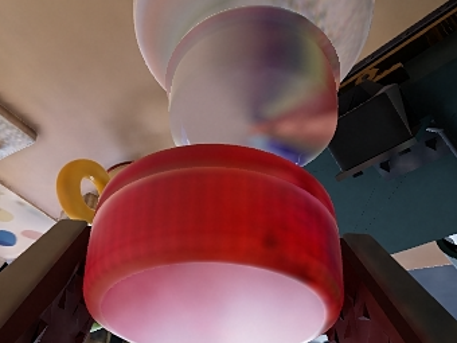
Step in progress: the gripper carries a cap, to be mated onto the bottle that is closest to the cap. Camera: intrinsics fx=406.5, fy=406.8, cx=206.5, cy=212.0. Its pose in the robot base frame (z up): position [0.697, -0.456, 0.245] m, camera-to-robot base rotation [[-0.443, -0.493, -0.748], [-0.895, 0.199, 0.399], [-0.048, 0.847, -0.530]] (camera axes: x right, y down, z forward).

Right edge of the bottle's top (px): [337, 129]
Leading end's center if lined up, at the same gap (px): [253, 235]
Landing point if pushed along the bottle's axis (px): [219, 122]
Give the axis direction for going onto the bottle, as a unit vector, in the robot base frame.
[0.00, 0.00, -1.00]
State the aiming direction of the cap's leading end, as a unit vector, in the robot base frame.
[-0.09, 0.05, -0.99]
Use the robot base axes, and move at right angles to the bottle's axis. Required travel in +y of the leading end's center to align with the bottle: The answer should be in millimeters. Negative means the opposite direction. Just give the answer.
-5.5
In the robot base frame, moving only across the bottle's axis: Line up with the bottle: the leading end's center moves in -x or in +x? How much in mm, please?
-x, 4.8 mm
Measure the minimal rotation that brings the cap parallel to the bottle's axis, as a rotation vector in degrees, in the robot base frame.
[-3, -5, 0]
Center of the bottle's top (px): [251, 129]
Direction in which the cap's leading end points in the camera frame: [0.04, -0.79, 0.62]
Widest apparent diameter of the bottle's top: 169 px
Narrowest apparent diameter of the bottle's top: 120 px
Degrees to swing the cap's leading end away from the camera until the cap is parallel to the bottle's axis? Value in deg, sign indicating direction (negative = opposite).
-6
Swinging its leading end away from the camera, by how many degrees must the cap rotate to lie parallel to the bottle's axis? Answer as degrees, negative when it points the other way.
-6
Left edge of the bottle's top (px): [168, 129]
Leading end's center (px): [214, 228]
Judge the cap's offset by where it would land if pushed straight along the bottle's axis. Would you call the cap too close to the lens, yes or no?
Yes
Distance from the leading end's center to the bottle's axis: 7.3 mm
